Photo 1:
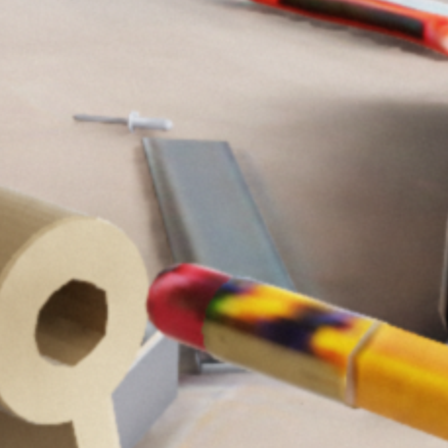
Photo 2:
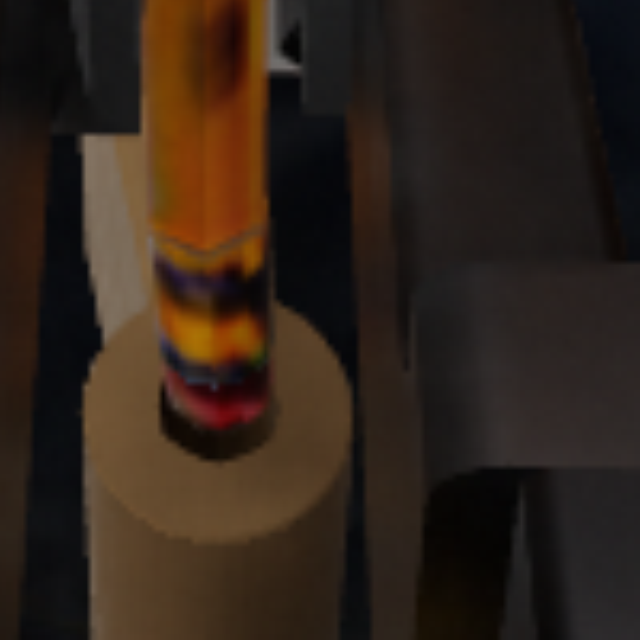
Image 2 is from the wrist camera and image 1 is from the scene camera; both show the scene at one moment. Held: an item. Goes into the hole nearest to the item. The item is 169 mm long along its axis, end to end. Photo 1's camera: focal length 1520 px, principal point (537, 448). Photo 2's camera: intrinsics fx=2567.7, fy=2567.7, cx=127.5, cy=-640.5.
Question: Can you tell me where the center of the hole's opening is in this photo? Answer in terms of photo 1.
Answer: (73, 323)

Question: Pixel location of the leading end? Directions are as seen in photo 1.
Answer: (167, 295)

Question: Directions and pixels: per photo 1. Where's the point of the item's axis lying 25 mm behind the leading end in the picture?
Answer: (390, 375)

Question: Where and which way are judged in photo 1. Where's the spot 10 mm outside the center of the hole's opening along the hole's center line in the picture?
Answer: (148, 352)

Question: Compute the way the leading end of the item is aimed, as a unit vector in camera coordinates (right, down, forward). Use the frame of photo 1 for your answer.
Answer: [-0.86, -0.31, 0.41]

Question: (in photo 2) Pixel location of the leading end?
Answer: (218, 396)

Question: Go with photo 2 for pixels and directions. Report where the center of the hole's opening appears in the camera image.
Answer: (217, 407)

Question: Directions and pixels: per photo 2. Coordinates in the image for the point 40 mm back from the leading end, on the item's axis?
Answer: (208, 39)

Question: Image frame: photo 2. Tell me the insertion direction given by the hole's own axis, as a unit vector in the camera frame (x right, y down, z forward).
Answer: [0.01, 0.80, 0.60]

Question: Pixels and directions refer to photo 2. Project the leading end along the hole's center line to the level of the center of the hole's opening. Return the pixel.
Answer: (217, 486)

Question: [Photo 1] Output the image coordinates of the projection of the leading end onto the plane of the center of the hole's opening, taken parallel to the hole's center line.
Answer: (73, 260)

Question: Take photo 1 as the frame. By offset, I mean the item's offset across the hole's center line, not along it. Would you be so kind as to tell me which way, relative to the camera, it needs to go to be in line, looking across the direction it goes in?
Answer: Away from the camera

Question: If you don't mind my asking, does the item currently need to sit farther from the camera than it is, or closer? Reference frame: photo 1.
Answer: farther

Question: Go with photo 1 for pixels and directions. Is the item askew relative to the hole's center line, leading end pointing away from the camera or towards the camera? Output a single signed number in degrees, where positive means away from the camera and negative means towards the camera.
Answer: -1.4

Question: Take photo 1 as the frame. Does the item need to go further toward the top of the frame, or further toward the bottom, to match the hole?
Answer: Further toward the bottom

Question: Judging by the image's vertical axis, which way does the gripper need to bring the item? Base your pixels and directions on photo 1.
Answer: Down

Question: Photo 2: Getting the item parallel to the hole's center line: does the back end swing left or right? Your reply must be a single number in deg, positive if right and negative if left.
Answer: 1.3
